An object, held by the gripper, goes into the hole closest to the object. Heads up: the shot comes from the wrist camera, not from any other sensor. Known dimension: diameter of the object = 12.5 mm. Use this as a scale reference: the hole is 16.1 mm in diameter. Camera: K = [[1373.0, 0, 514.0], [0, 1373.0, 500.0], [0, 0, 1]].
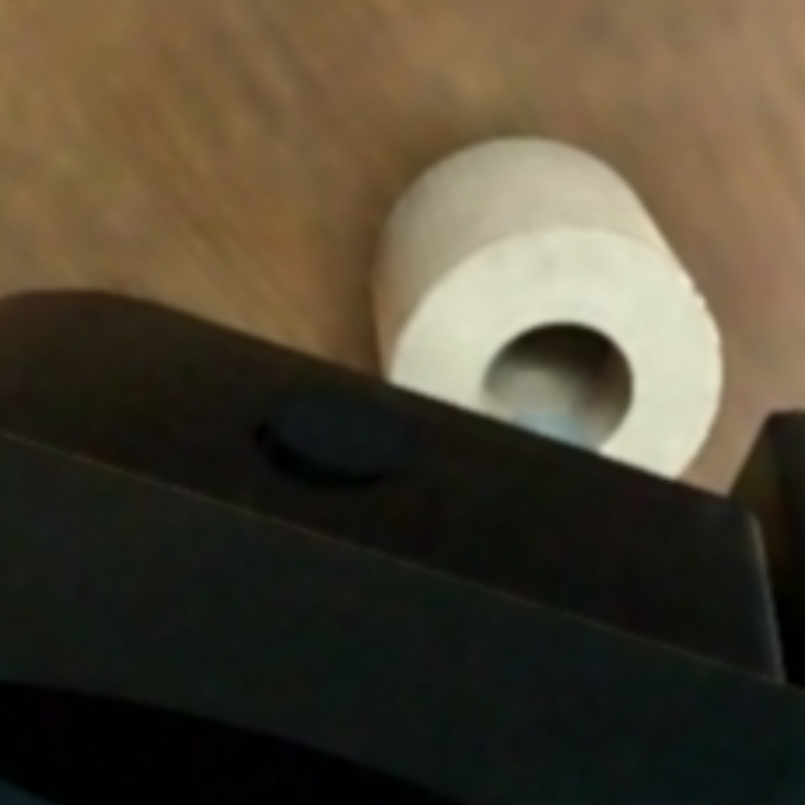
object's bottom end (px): [534, 461]
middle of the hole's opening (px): [557, 393]
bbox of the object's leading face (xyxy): [476, 408, 591, 511]
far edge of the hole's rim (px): [578, 458]
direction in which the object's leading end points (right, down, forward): [-0.23, -0.53, 0.81]
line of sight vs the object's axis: 34°
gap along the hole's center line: 0.9 mm
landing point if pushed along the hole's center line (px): [533, 456]
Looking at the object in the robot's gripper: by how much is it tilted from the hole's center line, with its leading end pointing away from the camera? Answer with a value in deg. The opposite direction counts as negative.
-4
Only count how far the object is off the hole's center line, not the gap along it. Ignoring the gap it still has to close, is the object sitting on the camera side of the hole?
No
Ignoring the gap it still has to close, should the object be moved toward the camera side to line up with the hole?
Yes
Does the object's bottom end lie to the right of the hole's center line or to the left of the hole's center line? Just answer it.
left
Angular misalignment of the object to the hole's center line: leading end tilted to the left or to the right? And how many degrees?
5° left
